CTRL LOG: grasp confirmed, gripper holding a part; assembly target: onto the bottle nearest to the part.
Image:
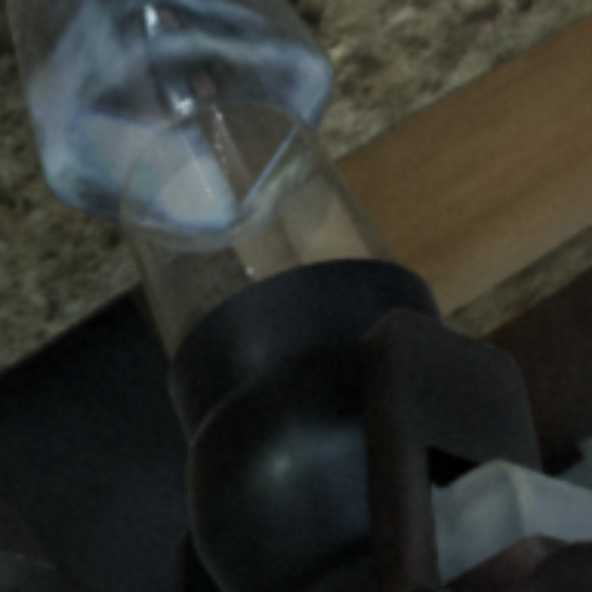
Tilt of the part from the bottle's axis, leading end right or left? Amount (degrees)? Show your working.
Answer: Leading end at (306, 354)
30 mm back along its center line: (368, 510)
If it were straight, that would be at (384, 503)
The difference has a component of 18.1 px left
At about 6.62 px/mm, that's 18.1 / 6.62 = 2.7 mm
Its tail end leans asin(2.7 / 30) = 5° that way, so its leading end points right
Final answer: 5 degrees right
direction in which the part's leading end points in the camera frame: [-0.34, -0.73, 0.59]
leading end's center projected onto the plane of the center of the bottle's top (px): (292, 327)
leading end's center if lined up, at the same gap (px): (309, 360)
